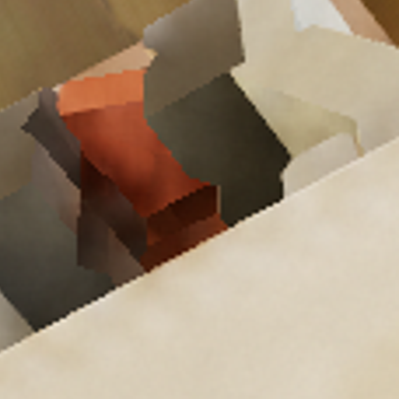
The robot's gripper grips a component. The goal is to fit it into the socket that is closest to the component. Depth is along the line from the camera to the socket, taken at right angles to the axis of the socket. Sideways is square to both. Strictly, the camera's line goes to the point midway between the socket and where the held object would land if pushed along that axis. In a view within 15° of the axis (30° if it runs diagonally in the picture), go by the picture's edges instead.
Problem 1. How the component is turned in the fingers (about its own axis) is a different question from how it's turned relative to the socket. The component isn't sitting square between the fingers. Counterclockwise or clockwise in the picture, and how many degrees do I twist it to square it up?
Counterclockwise, 6°
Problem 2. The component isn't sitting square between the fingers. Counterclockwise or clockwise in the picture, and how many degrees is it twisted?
Clockwise, 6°
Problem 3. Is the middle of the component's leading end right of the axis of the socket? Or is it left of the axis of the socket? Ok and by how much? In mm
1 mm right
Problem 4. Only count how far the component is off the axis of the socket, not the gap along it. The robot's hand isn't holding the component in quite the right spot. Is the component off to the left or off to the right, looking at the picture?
It's off to the right.
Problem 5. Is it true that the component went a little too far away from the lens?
No
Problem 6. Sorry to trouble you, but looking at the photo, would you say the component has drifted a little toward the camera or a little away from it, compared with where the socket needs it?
toward
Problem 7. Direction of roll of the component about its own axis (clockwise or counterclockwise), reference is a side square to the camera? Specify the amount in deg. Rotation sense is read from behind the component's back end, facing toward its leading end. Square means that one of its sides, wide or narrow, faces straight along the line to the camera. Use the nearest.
28° clockwise
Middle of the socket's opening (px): (196, 193)
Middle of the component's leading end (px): (195, 177)
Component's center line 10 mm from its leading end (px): (129, 105)
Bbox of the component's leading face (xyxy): [140, 136, 250, 222]
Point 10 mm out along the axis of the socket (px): (133, 121)
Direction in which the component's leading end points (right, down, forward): [0.60, 0.72, 0.35]
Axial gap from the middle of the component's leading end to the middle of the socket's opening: 3 mm
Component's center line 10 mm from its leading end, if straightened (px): (130, 103)
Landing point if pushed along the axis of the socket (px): (214, 201)
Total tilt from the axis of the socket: 2°
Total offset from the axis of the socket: 3 mm
